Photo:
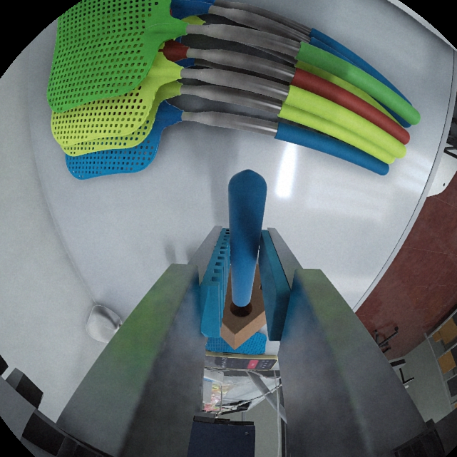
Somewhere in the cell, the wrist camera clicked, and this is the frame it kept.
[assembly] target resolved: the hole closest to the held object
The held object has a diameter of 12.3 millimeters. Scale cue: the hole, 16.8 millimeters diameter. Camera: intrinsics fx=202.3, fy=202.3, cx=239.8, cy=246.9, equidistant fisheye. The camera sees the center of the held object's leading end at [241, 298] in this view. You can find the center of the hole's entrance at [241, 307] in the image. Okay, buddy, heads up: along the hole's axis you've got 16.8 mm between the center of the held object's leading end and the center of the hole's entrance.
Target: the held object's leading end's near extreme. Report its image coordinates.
[240, 307]

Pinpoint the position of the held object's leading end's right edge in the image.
[250, 299]

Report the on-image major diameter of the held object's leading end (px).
18

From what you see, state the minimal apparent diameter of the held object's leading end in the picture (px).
17

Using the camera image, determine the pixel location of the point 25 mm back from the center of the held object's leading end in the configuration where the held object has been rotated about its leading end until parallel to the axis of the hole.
[243, 272]

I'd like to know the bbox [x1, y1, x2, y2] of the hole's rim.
[229, 298, 252, 317]

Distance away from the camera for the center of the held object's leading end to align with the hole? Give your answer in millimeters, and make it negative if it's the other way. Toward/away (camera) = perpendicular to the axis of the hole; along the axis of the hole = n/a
4

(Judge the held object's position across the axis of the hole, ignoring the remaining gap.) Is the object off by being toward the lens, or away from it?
Toward the lens, 4 mm.

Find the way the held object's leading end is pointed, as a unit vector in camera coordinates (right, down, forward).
[-0.02, 0.59, 0.81]

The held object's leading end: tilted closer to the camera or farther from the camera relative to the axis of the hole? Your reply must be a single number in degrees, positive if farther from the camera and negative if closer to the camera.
15.2

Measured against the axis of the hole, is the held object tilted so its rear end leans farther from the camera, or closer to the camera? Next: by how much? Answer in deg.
15.2° closer

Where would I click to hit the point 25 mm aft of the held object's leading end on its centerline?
[242, 281]

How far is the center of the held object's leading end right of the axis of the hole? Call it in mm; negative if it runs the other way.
0

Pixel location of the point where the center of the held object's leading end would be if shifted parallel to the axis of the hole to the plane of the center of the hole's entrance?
[240, 312]

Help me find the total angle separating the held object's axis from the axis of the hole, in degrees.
15.2
